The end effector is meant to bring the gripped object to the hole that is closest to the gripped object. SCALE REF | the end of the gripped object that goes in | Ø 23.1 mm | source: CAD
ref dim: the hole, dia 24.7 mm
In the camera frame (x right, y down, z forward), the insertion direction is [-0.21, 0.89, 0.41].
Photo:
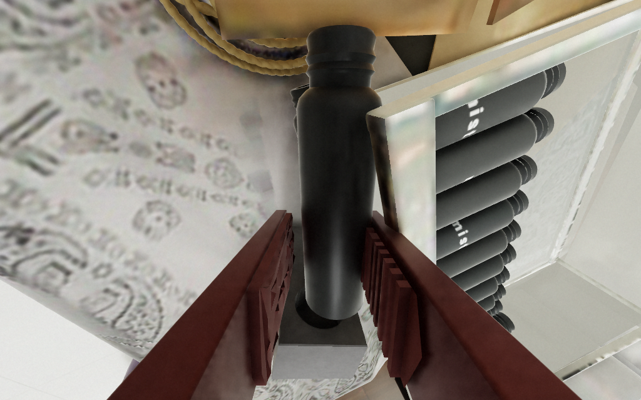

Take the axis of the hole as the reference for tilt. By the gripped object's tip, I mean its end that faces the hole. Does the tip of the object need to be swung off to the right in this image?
No.
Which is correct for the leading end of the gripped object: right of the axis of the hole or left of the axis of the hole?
right
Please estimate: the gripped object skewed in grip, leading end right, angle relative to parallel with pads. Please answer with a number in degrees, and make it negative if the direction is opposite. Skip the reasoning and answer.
+1
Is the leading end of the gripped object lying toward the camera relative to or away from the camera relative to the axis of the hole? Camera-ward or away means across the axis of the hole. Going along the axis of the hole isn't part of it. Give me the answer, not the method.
toward
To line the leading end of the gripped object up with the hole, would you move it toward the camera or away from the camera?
away
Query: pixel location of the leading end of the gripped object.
(334, 296)
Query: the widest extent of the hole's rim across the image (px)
53 px
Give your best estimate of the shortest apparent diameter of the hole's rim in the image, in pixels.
43 px
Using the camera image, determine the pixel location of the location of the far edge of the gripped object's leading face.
(340, 276)
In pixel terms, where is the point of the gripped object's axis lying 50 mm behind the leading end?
(337, 177)
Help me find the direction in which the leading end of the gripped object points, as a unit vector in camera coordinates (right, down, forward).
[0.01, 0.91, 0.41]
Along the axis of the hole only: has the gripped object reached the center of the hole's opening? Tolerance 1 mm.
no
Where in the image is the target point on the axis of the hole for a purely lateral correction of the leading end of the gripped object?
(328, 276)
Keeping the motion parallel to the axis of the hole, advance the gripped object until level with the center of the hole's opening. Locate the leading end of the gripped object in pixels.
(324, 325)
